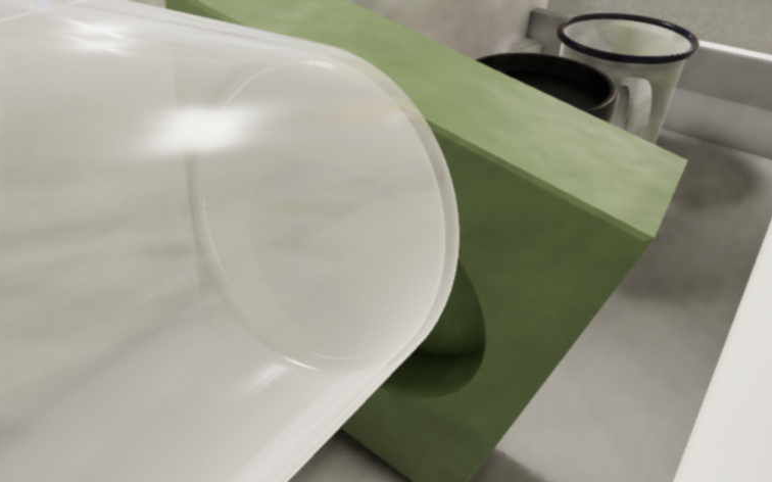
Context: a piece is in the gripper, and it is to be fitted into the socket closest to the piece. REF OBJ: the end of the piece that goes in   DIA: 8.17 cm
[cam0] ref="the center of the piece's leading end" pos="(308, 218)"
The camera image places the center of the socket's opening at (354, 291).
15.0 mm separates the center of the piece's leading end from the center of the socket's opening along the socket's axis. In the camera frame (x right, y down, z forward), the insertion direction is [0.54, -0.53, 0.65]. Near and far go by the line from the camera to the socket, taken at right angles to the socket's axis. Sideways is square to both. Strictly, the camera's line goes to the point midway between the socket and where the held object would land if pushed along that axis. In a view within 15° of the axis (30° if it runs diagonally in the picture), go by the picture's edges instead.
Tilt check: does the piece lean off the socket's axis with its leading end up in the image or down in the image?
down

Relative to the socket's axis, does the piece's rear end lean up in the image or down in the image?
up

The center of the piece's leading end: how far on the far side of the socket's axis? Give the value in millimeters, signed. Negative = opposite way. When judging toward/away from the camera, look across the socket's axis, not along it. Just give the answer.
-28

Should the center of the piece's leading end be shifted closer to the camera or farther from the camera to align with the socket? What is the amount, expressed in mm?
farther, 28 mm

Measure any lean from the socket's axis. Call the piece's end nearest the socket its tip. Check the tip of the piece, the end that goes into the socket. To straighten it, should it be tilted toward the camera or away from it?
Toward the camera

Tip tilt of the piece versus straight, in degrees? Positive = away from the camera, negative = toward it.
+16°
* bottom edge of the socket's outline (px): (449, 394)
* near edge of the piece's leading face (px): (425, 115)
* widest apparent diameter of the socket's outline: 289 px
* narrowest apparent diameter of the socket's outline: 166 px
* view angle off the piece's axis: 41°
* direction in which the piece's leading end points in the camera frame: [0.51, -0.24, 0.83]
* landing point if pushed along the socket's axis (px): (345, 189)
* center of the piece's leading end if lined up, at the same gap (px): (323, 322)
